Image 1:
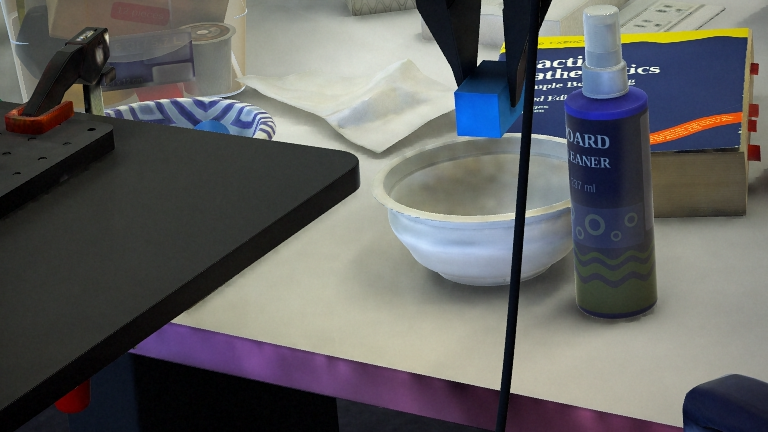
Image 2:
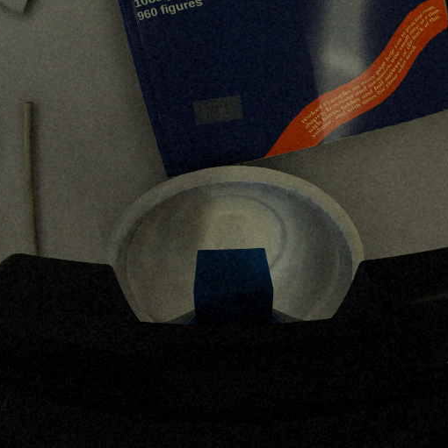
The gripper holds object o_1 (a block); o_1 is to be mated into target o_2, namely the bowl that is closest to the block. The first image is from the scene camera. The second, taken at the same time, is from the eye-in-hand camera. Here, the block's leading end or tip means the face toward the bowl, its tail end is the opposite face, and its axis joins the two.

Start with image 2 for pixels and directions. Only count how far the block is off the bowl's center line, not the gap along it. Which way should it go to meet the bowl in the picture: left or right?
Right

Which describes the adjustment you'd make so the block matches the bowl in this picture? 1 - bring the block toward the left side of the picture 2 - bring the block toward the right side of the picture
2

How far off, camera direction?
18.8 mm too close to the camera.

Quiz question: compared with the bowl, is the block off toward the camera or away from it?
Toward it

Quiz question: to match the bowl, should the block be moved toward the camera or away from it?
Away from it
